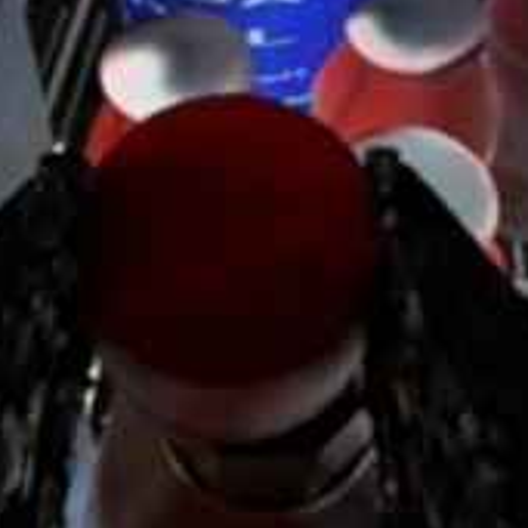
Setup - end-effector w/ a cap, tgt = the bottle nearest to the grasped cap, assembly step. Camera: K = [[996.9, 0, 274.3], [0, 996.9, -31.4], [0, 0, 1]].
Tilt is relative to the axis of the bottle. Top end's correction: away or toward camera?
away
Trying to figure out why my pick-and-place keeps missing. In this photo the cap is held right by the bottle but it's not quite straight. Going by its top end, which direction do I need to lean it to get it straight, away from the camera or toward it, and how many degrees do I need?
Away from the camera, 10°
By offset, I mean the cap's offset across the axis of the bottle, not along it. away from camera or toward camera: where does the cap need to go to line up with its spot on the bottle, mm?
toward camera, 2.8 mm
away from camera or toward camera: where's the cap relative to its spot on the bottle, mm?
away from camera, 2.8 mm
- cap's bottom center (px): (231, 283)
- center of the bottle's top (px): (268, 345)
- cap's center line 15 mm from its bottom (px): (228, 227)
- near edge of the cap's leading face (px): (232, 443)
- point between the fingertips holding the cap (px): (230, 202)
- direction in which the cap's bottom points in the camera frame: [-0.02, 0.60, 0.80]
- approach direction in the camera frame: [-0.01, 0.74, 0.68]
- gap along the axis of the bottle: 8.2 mm
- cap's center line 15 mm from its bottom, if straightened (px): (227, 201)
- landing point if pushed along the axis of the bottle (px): (232, 322)
